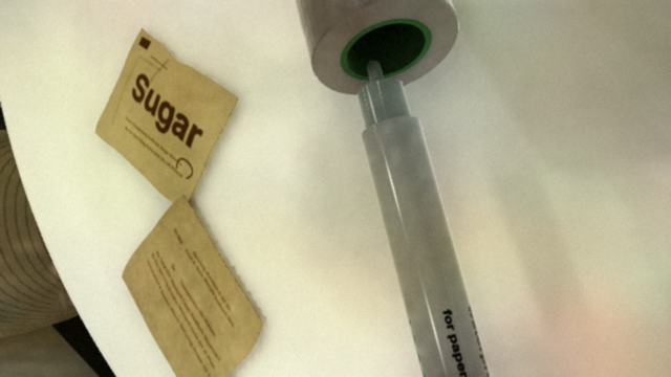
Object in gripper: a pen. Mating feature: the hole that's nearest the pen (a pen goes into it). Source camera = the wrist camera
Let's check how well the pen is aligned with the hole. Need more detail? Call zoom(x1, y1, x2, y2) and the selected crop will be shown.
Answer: zoom(190, 0, 530, 340)
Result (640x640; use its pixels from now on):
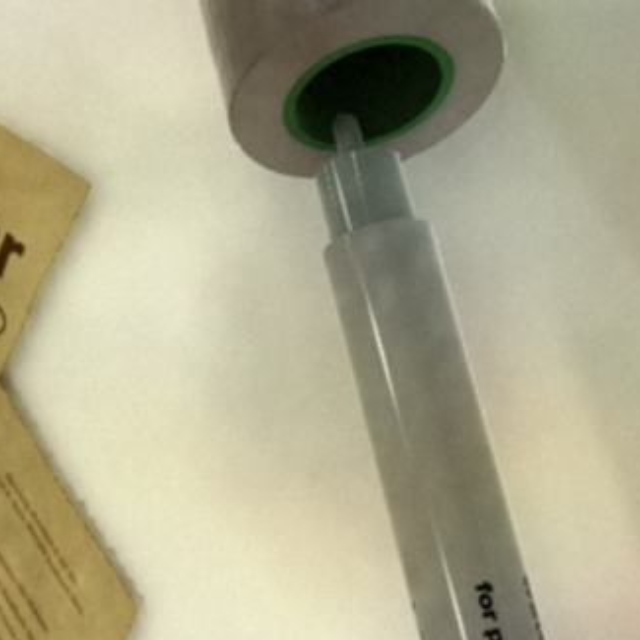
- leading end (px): (342, 114)
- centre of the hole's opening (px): (368, 97)
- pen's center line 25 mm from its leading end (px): (399, 330)
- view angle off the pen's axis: 62°
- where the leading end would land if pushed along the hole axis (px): (337, 99)
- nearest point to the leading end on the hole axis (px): (373, 112)
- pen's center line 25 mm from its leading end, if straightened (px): (406, 319)
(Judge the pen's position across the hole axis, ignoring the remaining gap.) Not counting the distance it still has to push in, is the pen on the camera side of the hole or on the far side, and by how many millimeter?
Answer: On the camera side, 2 mm.
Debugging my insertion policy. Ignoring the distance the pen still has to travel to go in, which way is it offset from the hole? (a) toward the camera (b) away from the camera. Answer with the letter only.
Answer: a
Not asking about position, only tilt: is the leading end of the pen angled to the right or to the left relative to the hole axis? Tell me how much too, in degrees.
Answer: 2° right
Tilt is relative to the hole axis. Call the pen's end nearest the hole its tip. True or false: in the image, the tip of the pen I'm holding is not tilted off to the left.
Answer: True
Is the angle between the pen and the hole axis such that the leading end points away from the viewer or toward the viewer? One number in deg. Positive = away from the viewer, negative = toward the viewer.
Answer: -6
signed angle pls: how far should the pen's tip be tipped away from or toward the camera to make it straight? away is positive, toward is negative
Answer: +6°
